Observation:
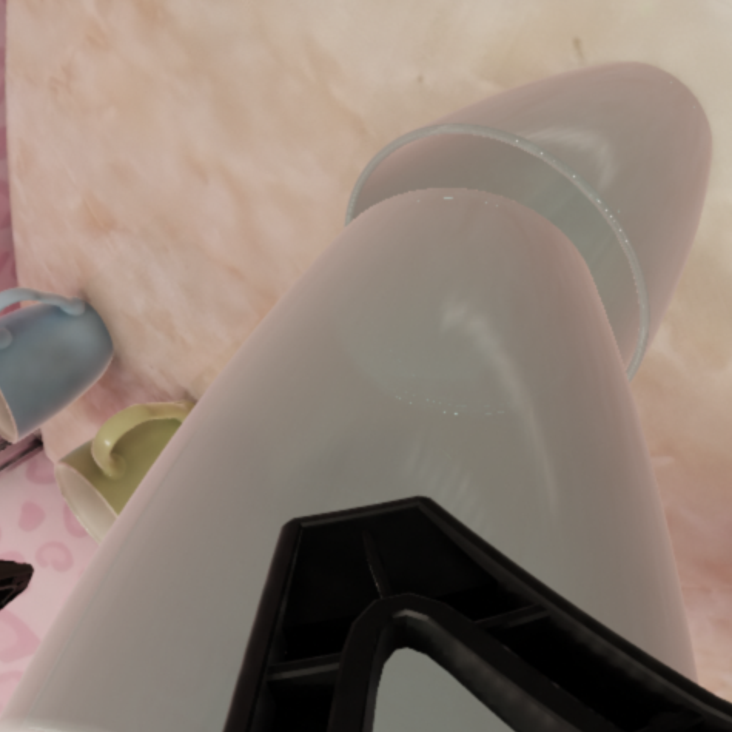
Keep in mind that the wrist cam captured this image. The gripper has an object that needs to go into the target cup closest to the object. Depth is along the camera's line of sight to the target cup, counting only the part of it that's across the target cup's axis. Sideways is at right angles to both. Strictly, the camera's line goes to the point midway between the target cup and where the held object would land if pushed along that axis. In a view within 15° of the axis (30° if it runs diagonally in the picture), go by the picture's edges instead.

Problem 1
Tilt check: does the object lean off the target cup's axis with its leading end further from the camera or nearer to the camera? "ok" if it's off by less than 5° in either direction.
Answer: Further
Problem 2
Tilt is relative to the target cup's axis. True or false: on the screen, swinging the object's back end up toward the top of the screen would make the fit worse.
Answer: False
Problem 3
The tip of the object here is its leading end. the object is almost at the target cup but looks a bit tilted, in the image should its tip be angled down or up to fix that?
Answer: its tip should be angled down.
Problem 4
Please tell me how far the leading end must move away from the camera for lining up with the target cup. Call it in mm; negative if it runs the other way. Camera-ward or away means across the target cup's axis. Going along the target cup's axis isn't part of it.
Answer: 7
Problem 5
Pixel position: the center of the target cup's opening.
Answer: x=480, y=291
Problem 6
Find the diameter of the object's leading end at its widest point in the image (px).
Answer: 276
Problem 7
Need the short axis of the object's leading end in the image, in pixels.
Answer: 219
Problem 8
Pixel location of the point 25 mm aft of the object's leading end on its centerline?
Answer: x=441, y=387
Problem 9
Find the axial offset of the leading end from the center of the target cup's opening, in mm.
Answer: 17
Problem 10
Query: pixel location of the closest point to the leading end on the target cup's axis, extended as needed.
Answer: x=444, y=326
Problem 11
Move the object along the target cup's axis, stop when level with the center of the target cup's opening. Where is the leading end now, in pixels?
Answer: x=494, y=272
